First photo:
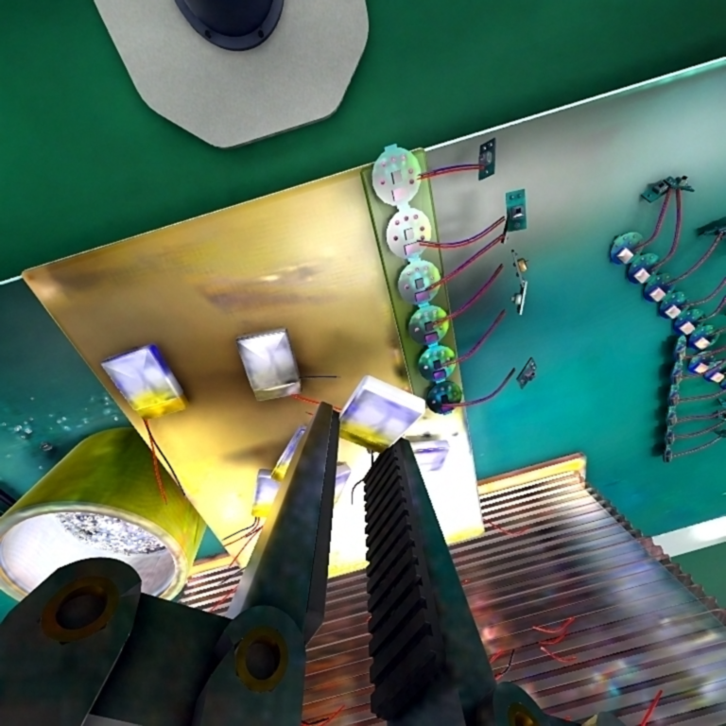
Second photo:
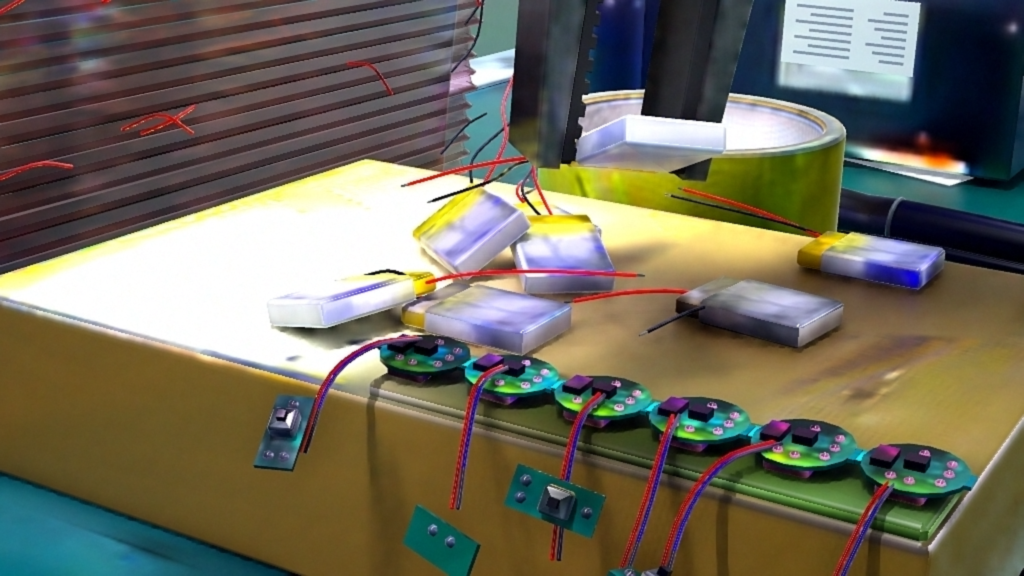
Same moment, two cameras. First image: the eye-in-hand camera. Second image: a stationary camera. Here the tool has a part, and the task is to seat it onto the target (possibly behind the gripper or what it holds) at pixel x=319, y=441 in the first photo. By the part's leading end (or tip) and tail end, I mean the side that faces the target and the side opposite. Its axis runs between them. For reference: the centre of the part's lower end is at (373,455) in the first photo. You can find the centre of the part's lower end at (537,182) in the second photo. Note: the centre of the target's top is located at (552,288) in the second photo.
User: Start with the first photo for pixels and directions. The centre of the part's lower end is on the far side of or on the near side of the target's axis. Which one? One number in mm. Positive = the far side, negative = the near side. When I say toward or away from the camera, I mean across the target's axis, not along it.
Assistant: -15.1
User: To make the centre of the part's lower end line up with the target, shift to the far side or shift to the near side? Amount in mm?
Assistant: Far side, 15.1 mm
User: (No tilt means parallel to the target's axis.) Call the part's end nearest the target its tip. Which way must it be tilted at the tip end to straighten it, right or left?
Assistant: left
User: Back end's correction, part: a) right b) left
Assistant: a
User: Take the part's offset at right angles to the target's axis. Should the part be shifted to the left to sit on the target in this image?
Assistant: Yes
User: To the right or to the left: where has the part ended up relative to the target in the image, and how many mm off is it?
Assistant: To the right, 22.6 mm
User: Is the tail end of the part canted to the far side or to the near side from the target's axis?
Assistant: Far side
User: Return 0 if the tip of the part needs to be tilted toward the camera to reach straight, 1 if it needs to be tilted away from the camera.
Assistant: 1
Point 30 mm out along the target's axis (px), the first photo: (318,490)
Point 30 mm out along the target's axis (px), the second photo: (557,154)
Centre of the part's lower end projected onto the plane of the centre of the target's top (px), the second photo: (532,329)
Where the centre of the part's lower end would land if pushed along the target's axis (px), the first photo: (364,410)
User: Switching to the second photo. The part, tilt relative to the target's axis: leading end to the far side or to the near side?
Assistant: Near side
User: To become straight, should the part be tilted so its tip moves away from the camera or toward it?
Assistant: It should be tilted so its tip moves away from the camera.
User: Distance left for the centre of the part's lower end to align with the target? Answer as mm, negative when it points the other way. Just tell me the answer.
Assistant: -4.0
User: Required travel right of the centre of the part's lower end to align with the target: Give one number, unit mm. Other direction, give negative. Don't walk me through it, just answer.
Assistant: +4.0
